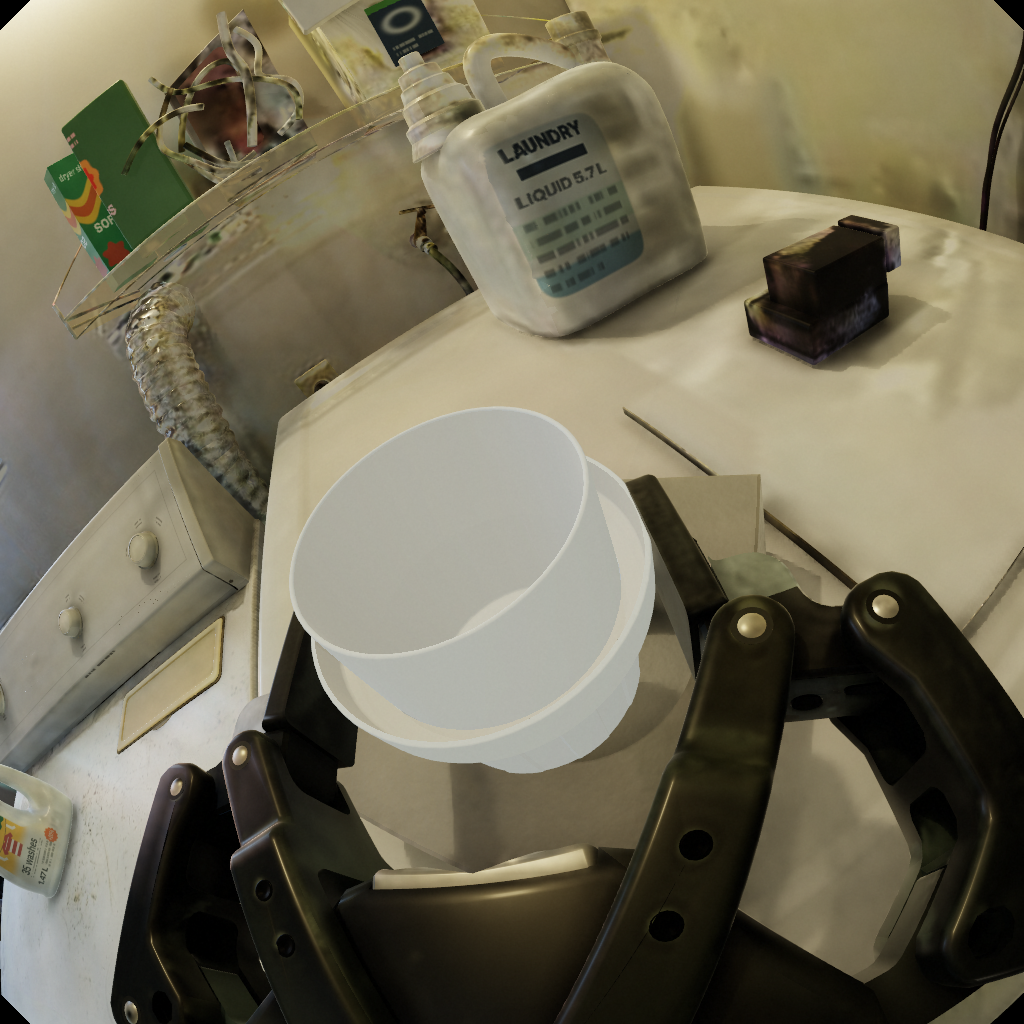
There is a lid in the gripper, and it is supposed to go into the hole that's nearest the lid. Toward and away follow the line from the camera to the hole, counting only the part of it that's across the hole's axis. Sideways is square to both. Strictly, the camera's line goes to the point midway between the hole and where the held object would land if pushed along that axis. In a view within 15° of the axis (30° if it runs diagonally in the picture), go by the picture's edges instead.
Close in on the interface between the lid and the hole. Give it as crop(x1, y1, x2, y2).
crop(240, 370, 860, 990)
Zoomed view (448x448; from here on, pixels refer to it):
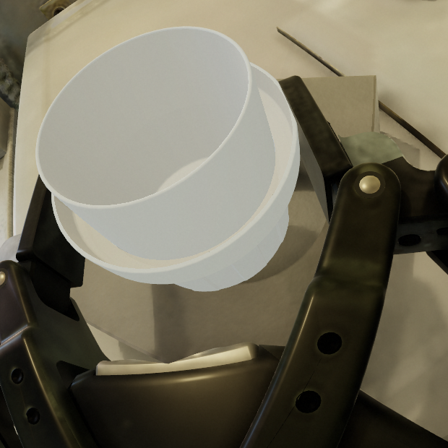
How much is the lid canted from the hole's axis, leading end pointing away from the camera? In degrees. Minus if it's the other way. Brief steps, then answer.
If it were straight, the lid would be seen about 35° from end-on
It's seen about 31° from end-on
Its tail end leans 35 - 31 = 4° toward the camera, so its leading end points away from the camera
Answer: 4
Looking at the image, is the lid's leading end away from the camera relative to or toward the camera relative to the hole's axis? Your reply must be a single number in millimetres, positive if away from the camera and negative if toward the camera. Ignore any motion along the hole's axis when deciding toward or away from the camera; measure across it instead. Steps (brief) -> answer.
Leading end at x=211, y=217, hole at x=243, y=200
Gap along the axis ≈ 5.5 mm
Pushed straight in, it lands at x=217, y=223
Its miss has a component of 1.8 px toward the camera
Scale that way ≈ 2.13 px/mm
Offset = 1.8 / 2.13 = 0.8 mm
Answer: -0.8
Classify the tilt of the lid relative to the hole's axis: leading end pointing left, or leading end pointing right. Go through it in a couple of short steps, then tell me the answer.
Leading end at x=211, y=217
50 mm back along its center line: x=157, y=137
If it were straight, that would be at x=141, y=139
The difference has a component of 14.3 px right
At about 3.69 px/mm, that's 14.3 / 3.69 = 3.9 mm
Its tail end leans asin(3.9 / 50) = 4° that way, so its leading end points left
Answer: left
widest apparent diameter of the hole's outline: 172 px
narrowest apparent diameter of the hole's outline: 142 px
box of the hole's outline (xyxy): [167, 131, 329, 283]
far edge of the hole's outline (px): x=202, y=153
